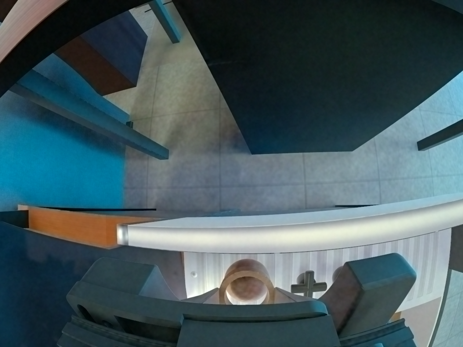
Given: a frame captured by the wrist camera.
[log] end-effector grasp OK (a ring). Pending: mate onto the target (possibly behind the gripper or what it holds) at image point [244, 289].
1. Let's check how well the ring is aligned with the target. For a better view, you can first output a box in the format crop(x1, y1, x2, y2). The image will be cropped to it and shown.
crop(200, 230, 300, 330)
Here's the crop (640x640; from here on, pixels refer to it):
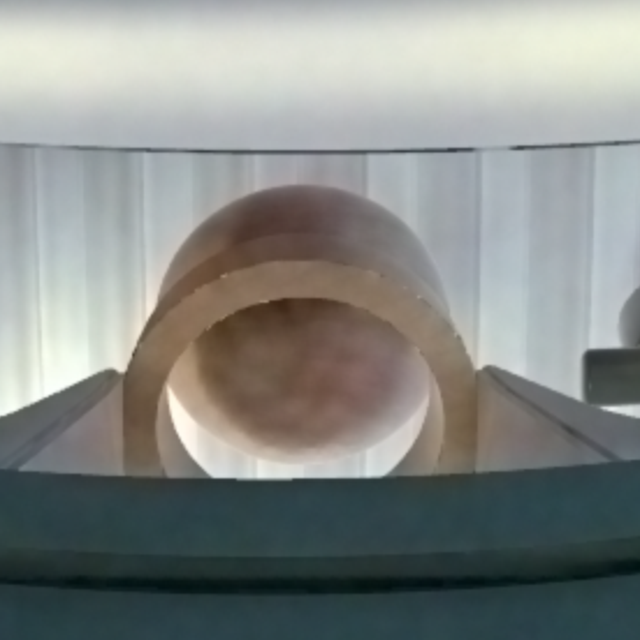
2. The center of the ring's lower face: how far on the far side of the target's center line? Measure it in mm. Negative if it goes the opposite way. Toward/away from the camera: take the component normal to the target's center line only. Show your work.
Leading end at (299, 390), target at (287, 378)
Gap along the axis ≈ 4.4 mm
Pushed straight on, it lands at (302, 376)
Its miss has a component of 4.4 px toward the camera
Scale that way ≈ 7.04 px/mm
Offset = 4.4 / 7.04 = 0.6 mm
So: -0.6
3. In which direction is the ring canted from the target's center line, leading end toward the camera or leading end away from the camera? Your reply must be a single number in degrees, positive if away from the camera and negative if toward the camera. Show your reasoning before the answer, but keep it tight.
If it were straight, the ring would be seen about 24° from end-on
It's seen about 18° from end-on
Its tail end leans 24 - 18 = 6° toward the camera, so its leading end points away from the camera
So: +6
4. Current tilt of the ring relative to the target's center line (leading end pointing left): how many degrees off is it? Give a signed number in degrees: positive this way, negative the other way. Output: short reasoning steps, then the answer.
Leading end at (299, 390)
10 mm back along its center line: (299, 415)
If it were straight, that would be at (291, 422)
The difference has a component of 6.5 px right
At about 8.68 px/mm, that's 6.5 / 8.68 = 0.7 mm
Its tail end leans asin(0.7 / 10) = 4° that way, so its leading end points left
So: +4
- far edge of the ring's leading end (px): (262, 533)
